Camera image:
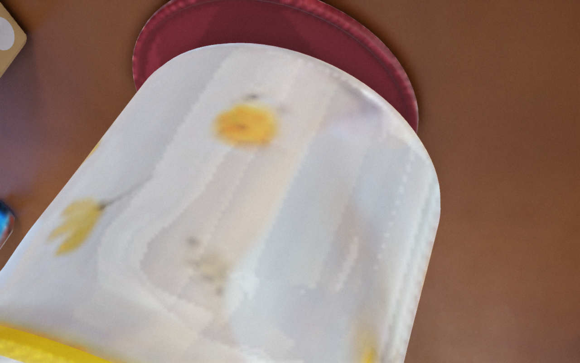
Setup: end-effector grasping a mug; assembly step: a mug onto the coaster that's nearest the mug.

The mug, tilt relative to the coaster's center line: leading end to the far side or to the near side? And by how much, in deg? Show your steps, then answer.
If it were straight, the mug would be seen about 54° from end-on
It's seen about 52° from end-on
Its rear end leans 54 - 52 = 2° to the near side, so its leading end points to the far side
Final answer: 2 degrees to the far side

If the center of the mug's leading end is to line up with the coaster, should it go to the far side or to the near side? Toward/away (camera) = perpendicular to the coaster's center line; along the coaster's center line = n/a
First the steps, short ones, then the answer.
Leading end at (285, 167), coaster at (270, 113)
Gap along the axis ≈ 20.3 mm
Pushed straight on, it lands at (302, 115)
Its miss has a component of 9.1 px to the near side
Scale that way ≈ 2.12 px/mm
Offset = 9.1 / 2.12 = 4.3 mm
Final answer: far side

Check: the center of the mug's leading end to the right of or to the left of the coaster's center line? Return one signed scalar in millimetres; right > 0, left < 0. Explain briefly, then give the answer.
Leading end at (285, 167), coaster at (270, 113)
Gap along the axis ≈ 20.3 mm
Pushed straight on, it lands at (302, 115)
Its miss has a component of 30.8 px right
Scale that way ≈ 3.27 px/mm
Offset = 30.8 / 3.27 = 9.4 mm
Final answer: +9.4
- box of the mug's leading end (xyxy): [149, 39, 436, 260]
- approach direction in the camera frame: [0.24, -0.79, 0.56]
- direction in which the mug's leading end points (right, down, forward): [0.34, -0.72, 0.61]
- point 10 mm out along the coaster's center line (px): (261, 138)
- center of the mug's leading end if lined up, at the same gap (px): (251, 164)
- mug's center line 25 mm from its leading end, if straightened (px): (262, 241)
